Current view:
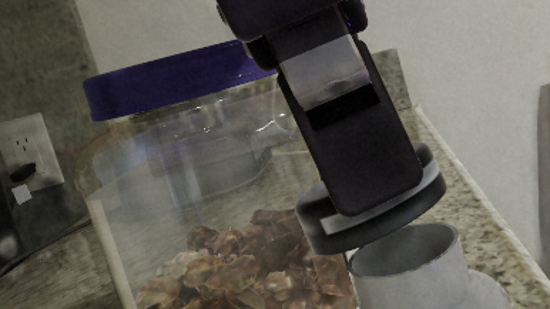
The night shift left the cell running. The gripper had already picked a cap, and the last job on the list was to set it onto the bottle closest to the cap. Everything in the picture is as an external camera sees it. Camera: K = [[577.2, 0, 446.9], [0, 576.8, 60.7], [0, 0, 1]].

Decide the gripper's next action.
Swing the cap's top 8° right and 6° towards the camera, pivoting on its lower end. Shift the cap 3.4 mm right and 2.3 mm towards the camera. Then slide it straight on.
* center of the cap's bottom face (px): (381, 217)
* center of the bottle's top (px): (403, 248)
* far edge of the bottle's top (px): (397, 228)
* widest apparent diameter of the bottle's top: 116 px
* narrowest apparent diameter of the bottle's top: 46 px
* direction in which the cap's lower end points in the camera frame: [0.40, 0.91, 0.04]
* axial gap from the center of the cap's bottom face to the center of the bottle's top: 9.5 mm
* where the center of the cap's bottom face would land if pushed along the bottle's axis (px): (390, 248)
